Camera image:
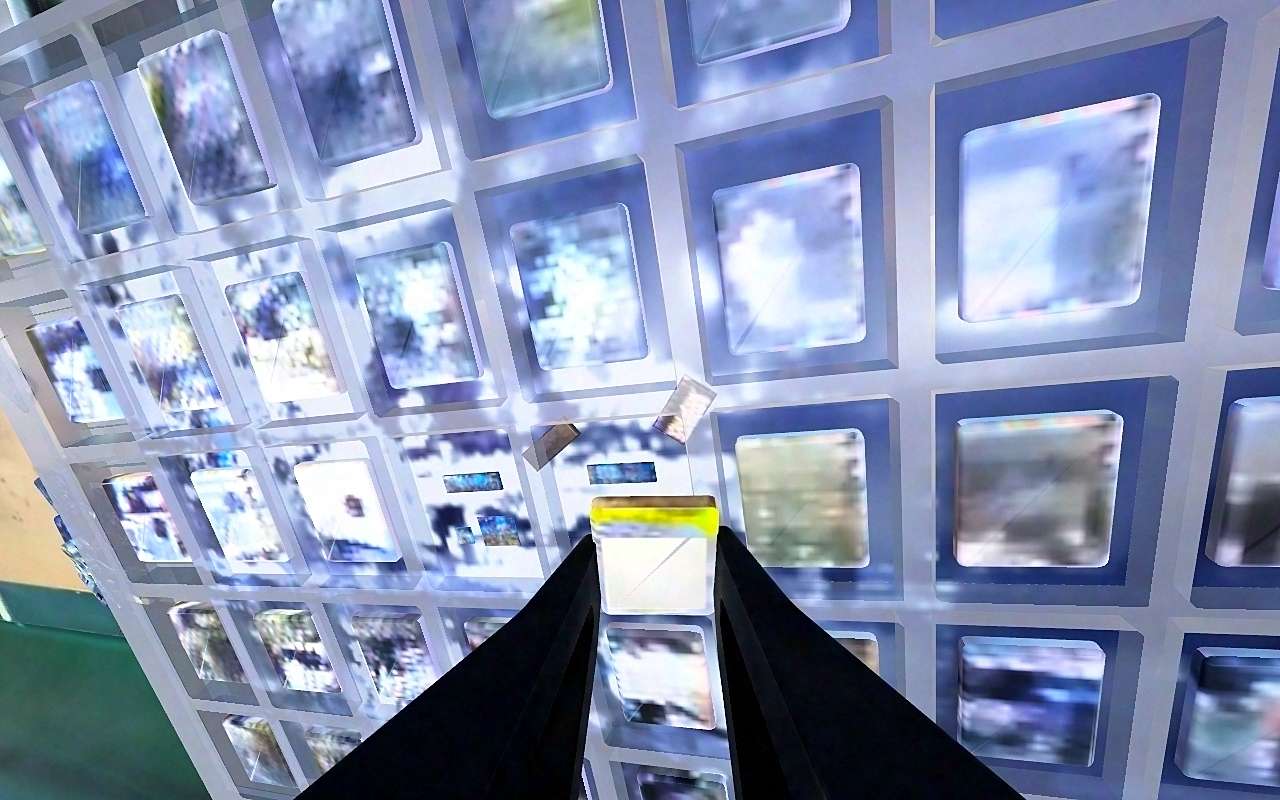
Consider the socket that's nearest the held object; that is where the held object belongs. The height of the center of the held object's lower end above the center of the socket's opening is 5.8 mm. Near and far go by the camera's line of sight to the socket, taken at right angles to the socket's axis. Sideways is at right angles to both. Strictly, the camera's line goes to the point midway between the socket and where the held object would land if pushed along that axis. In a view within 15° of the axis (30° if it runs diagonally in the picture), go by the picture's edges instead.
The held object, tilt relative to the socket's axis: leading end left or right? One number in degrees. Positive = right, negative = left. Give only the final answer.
-14
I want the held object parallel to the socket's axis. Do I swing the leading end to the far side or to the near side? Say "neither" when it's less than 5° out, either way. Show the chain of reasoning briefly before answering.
Leading end at (656, 549)
10 mm back along its center line: (655, 585)
If it were straight, that would be at (646, 577)
The difference has a component of 4.6 px to the far side
At about 3.92 px/mm, that's 4.6 / 3.92 = 1.2 mm
Its back end leans asin(1.2 / 10) = 7° that way, so its leading end points to the near side
=> far side
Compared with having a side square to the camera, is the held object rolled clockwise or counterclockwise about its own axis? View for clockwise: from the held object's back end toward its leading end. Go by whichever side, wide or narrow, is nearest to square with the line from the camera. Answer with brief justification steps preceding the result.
Across its leading end, its midline runs from (598, 549) to (715, 549)
Square to the camera, that would run from (598, 547) to (715, 551)
So it's rolled about 3° counterclockwise
=> counterclockwise
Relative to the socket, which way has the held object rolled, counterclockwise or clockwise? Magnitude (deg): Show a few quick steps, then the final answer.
Across its leading end, its midline runs from (598, 549) to (715, 549)
Matched to the socket, that would run from (599, 555) to (714, 543)
So it's rolled about 8° clockwise
=> clockwise, 8°
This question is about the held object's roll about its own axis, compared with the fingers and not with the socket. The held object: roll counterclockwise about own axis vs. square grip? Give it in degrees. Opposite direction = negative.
1
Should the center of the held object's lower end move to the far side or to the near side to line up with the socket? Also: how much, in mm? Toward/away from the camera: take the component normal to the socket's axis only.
near side, 0.7 mm
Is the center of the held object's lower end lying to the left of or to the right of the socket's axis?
right
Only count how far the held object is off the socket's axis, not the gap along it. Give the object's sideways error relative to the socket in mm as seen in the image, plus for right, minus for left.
+11.2 mm
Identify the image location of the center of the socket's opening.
(619, 512)
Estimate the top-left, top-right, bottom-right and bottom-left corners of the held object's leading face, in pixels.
(591, 494), (717, 492), (713, 598), (604, 597)
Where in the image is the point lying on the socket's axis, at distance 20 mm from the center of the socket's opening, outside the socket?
(592, 563)
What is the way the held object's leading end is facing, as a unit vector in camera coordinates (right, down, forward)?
[0.04, -0.49, 0.87]
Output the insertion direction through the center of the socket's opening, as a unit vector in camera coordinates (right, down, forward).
[0.24, -0.30, 0.92]
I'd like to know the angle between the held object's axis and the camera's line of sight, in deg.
46°
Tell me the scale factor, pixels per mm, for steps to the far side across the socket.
3.6
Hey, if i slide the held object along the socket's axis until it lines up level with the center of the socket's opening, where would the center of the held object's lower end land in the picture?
(661, 535)
